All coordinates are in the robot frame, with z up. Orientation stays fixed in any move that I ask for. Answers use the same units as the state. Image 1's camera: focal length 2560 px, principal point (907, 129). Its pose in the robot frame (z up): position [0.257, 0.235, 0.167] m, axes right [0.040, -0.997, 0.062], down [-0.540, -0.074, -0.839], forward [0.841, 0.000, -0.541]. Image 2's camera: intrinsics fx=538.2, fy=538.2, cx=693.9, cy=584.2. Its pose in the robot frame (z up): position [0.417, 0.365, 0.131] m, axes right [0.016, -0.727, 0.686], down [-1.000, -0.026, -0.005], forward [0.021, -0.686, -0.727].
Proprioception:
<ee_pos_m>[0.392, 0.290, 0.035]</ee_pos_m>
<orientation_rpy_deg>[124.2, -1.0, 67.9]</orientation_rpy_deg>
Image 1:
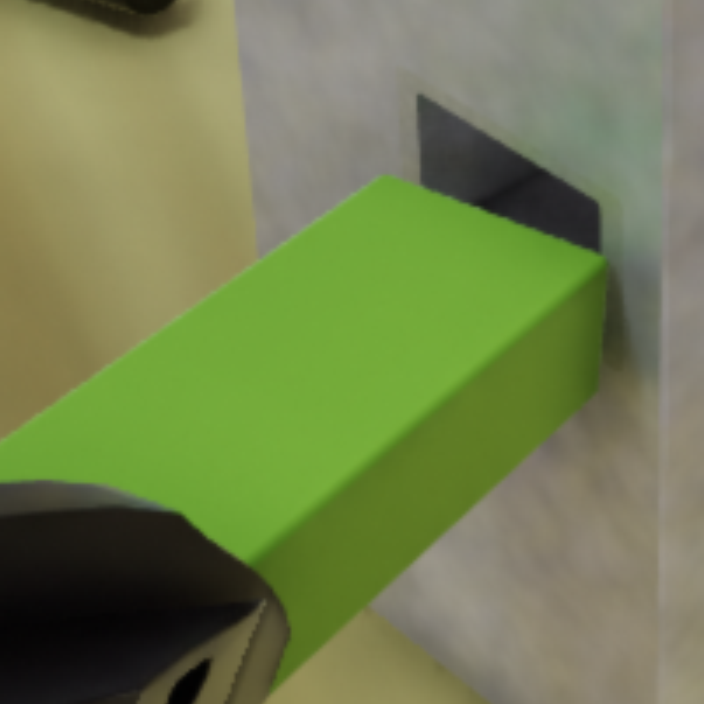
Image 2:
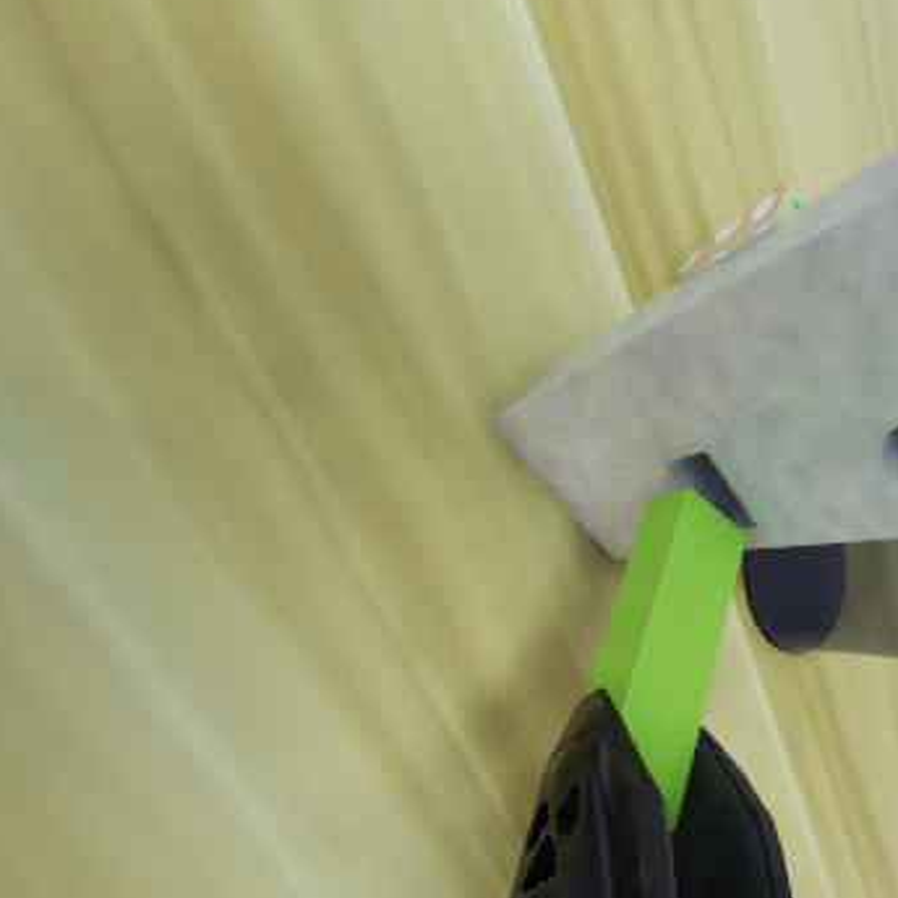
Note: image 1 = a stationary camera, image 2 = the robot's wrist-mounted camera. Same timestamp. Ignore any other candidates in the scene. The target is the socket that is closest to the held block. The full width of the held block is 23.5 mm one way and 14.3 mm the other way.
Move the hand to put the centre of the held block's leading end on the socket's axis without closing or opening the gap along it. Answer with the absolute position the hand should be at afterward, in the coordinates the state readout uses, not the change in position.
[0.394, 0.292, 0.038]
